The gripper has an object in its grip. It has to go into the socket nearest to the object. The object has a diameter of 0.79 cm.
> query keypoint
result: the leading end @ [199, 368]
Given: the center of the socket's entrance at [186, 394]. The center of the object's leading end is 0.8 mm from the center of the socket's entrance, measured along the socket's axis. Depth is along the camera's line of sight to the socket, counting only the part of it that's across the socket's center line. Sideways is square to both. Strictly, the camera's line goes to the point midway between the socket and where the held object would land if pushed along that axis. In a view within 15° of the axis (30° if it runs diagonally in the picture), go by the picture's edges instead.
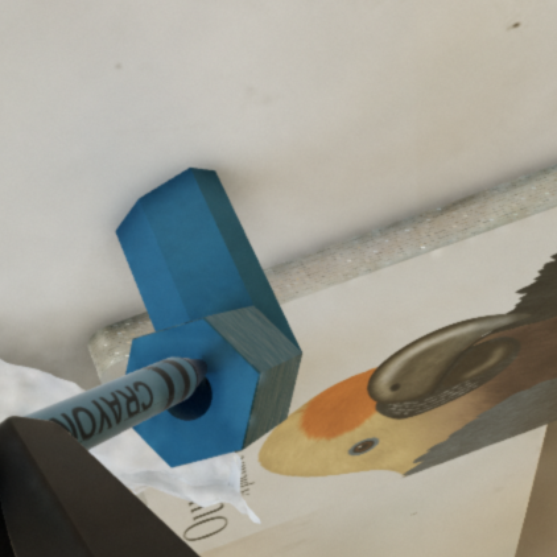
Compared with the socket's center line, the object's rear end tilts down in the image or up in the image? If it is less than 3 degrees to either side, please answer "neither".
neither
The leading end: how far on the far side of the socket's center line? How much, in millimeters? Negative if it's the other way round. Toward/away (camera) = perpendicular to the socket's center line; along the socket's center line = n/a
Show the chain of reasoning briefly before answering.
Leading end at [199, 368], socket at [186, 394]
Gap along the axis ≈ 0.8 mm
Pushed straight in, it lands at [200, 367]
Its miss has a component of 23.4 px toward the camera
Scale that way ≈ 5.06 px/mm
Offset = 23.4 / 5.06 = 4.6 mm
So: -4.6
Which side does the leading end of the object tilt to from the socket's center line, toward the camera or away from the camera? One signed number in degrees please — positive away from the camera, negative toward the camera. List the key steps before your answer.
Leading end at [199, 368]
50 mm back along its center line: [79, 423]
If it were straight, that would be at [92, 408]
The difference has a component of 18.5 px away from the camera
At about 6.43 px/mm, that's 18.5 / 6.43 = 2.9 mm
Its rear end leans asin(2.9 / 50) = 3° that way, so its leading end points toward the camera
So: -3
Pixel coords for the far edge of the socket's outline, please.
[163, 403]
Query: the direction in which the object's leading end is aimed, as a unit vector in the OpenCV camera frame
[0.34, -0.16, 0.93]
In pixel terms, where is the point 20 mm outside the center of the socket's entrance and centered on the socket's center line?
[149, 410]
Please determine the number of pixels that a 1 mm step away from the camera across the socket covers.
5.0
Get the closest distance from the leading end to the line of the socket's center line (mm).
5.8 mm
